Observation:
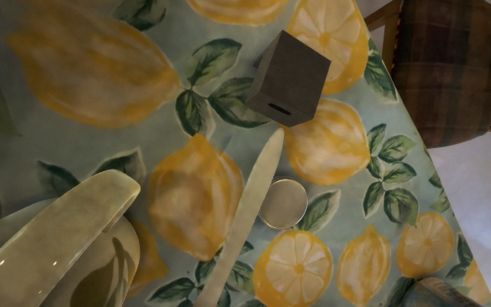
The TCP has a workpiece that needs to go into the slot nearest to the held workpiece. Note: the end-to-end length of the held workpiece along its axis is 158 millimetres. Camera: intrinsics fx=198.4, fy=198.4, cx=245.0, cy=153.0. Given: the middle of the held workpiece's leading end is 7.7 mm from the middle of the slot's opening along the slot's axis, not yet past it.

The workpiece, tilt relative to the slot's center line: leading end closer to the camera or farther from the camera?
Closer
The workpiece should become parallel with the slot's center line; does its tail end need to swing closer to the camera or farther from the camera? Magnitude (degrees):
10° closer
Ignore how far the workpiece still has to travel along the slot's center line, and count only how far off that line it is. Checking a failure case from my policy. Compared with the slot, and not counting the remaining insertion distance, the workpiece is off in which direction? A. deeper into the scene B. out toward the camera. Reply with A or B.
A
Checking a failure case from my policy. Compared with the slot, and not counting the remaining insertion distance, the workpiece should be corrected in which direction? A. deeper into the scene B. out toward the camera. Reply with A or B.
B
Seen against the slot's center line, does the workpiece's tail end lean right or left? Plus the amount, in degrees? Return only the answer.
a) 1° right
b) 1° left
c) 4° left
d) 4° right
c
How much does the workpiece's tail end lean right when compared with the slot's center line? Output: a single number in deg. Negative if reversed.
-4
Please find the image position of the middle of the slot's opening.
(279, 109)
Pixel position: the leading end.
(281, 127)
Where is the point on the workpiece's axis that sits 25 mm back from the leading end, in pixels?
(263, 171)
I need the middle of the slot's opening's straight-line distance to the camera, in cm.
10.6 cm
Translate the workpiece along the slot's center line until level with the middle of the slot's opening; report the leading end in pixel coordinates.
(286, 114)
